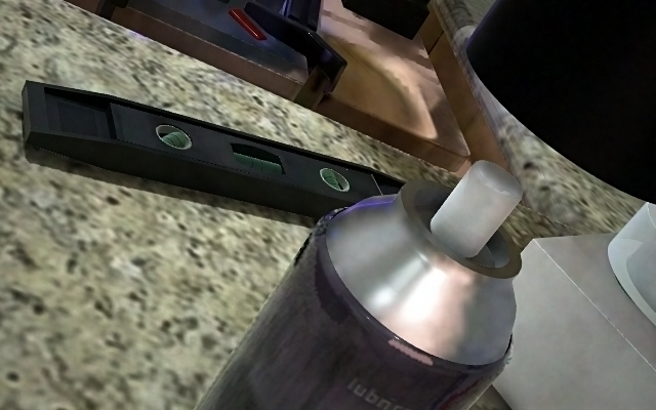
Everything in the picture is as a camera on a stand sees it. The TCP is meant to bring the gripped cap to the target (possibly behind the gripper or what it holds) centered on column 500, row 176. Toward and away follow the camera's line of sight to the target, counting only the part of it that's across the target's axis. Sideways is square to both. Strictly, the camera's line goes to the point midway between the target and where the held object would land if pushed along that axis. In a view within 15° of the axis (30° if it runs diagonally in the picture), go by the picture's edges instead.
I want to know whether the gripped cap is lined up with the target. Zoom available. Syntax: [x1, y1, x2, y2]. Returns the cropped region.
[326, 20, 656, 350]
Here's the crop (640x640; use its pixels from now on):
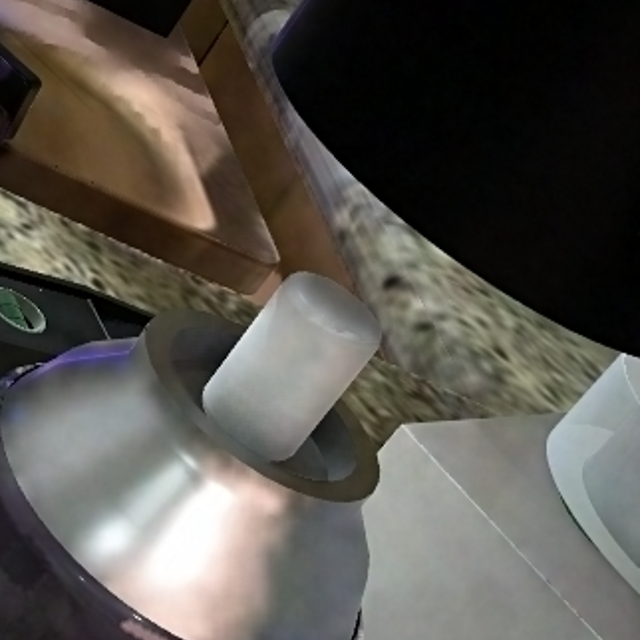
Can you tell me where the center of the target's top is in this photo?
(339, 303)
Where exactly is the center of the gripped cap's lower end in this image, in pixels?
(488, 187)
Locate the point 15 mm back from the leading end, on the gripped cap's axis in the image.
(586, 63)
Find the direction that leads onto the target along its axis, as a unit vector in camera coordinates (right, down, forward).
[-0.49, 0.73, 0.48]
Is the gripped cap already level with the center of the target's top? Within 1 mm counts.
No
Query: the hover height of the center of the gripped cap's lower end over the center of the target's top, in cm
1.86
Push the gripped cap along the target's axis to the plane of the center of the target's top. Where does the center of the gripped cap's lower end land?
(377, 327)
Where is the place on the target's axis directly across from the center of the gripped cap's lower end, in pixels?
(448, 162)
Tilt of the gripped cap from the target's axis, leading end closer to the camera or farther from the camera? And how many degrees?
0°
